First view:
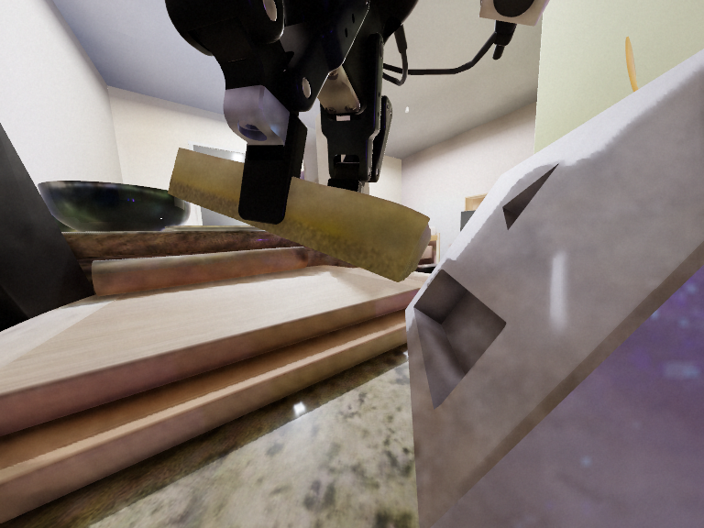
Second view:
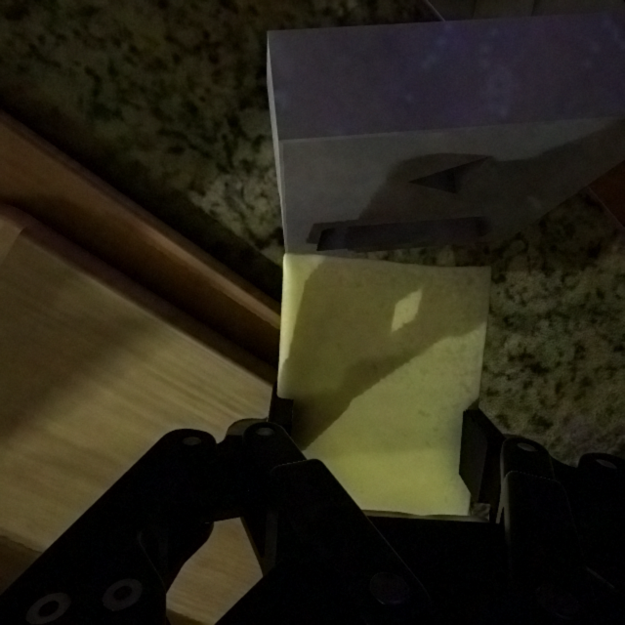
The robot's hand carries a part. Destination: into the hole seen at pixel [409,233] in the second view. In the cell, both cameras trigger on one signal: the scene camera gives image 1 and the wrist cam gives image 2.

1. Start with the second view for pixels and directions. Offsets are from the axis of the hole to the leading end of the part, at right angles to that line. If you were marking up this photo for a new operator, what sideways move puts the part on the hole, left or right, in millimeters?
Right, 10.9 mm
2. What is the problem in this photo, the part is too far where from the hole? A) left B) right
A
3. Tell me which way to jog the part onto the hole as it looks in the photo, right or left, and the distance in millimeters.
Right, 10.9 millimeters
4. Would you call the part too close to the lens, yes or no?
Yes
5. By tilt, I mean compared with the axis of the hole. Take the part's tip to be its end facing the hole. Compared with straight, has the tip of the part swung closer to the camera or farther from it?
closer
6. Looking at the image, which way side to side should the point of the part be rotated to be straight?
Left
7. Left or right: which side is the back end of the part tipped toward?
Left
